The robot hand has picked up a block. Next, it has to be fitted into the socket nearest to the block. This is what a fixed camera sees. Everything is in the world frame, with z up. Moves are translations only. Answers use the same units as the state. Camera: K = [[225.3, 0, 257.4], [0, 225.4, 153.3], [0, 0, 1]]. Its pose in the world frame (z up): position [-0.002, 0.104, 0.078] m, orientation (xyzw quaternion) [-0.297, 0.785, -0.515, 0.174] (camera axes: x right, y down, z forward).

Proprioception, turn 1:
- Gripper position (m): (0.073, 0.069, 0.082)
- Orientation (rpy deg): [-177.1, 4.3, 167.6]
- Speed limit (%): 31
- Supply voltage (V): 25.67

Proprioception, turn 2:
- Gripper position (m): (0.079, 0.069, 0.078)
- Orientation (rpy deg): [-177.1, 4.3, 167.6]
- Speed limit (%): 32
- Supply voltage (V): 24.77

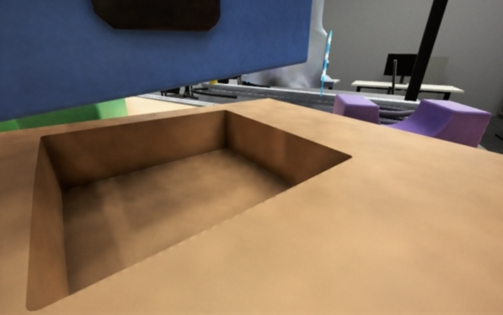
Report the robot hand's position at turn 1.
(0.073, 0.069, 0.082)
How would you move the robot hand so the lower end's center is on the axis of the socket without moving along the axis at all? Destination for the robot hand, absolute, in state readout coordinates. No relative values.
(0.061, 0.067, 0.078)
